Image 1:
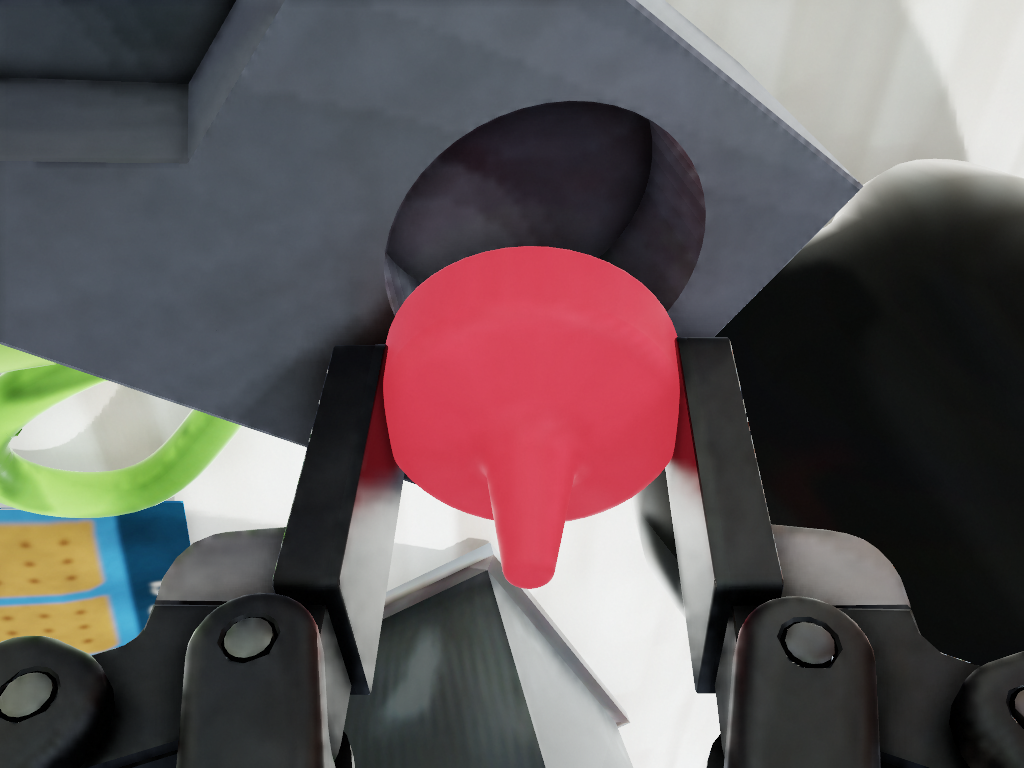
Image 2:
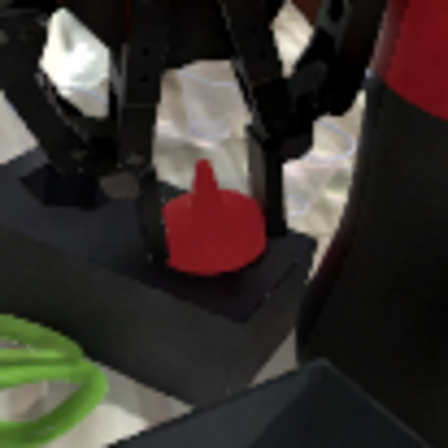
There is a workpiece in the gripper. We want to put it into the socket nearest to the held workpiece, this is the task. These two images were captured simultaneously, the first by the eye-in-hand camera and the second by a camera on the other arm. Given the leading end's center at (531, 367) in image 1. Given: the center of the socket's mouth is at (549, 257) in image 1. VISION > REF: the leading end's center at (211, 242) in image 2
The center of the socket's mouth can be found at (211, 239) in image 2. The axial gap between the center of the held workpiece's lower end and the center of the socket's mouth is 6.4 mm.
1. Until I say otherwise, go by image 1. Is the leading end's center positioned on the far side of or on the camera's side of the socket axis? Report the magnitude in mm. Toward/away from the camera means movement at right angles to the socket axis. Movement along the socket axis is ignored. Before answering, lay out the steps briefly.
Image 1: leading end at (531, 367), socket at (549, 257)
Image 2: leading end at (211, 242), socket at (211, 239)
Let g be the gap along the axis, d the offset away from image 1's camera, and s the offset to the right in image 1
s ≈ -7.9 mm
In image 1 it looks 12.1 mm out along the axis: 0.62 g + 0.79 d + 0.04 s = 12.1
In image 2 it looks -1.0 mm out along the axis: 0.87 g - 0.39 d + 0.3 s = -1.0
Solving: g = 6.4 mm, d = 10.7 mm
Answer: 10.7 mm to the far side
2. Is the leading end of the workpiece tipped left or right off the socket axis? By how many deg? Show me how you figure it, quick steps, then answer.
Leading end at (531, 367)
30 mm back along its center line: (529, 546)
If it were straight, that would be at (600, 538)
The difference has a component of 67.7 px left
At about 8.94 px/mm, that's 67.7 / 8.94 = 7.6 mm
Its rear end leans asin(7.6 / 30) = 15° that way, so its leading end points right
Answer: 15 deg right
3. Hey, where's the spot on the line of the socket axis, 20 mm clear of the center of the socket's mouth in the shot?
(595, 353)
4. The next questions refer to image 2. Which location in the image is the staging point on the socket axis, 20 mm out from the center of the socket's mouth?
(220, 194)
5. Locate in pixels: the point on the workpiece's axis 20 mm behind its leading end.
(206, 196)
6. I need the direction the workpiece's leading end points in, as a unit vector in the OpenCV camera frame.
[0.15, 0.85, 0.50]
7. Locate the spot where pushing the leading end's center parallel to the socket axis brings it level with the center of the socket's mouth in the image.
(208, 257)
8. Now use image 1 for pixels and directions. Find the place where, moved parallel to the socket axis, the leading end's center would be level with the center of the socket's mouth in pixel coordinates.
(520, 337)
